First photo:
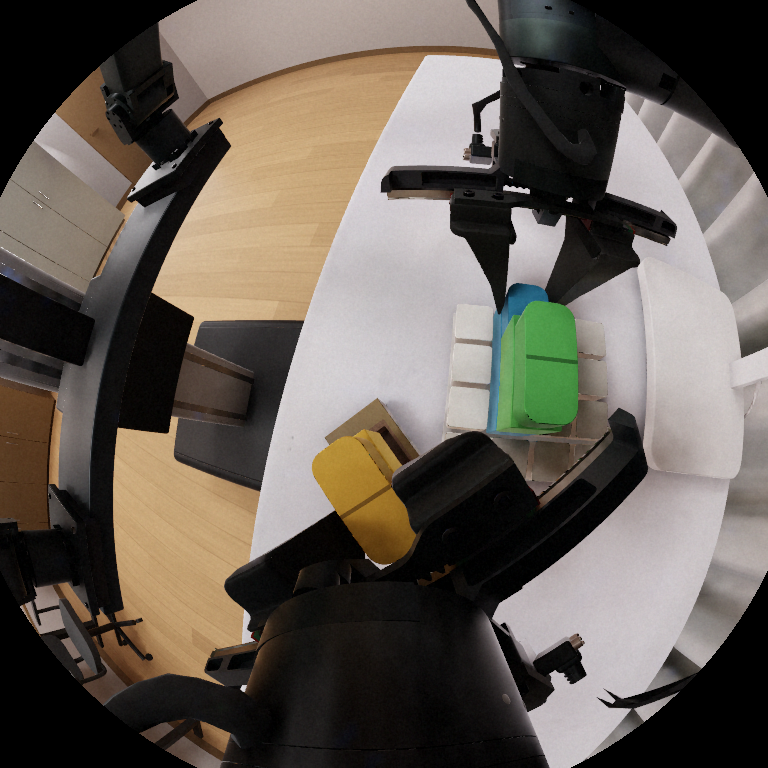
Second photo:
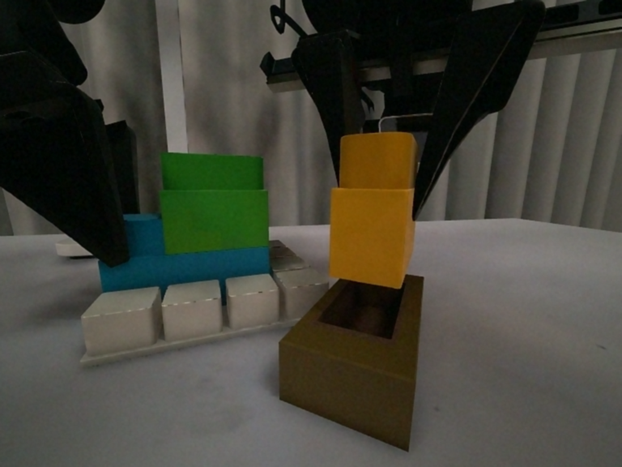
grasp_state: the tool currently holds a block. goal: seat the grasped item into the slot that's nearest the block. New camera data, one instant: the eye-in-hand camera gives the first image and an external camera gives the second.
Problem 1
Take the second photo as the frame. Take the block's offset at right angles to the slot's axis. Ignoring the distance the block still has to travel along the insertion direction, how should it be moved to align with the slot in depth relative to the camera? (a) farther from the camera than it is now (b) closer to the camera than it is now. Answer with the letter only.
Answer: b
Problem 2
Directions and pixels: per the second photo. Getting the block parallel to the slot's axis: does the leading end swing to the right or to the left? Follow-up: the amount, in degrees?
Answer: 0°
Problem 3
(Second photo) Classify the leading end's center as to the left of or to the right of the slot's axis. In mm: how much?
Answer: Right, 3 mm
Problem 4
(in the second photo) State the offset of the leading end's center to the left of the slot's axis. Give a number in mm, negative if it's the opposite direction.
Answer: -3
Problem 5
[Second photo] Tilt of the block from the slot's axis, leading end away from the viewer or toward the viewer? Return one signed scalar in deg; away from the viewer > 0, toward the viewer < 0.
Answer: 0
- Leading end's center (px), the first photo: [387, 485]
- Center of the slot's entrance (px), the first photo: [393, 476]
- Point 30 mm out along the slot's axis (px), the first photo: [385, 481]
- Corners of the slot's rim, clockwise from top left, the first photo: [349, 451], [384, 425], [439, 499], [401, 525]
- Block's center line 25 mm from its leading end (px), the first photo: [379, 491]
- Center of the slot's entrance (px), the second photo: [368, 298]
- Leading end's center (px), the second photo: [377, 261]
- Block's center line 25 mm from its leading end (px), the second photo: [380, 212]
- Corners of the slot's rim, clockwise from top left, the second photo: [354, 274], [405, 282], [391, 339], [316, 321]
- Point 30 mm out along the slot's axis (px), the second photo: [371, 242]
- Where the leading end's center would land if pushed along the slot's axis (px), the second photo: [375, 297]
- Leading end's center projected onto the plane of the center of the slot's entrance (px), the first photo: [392, 482]
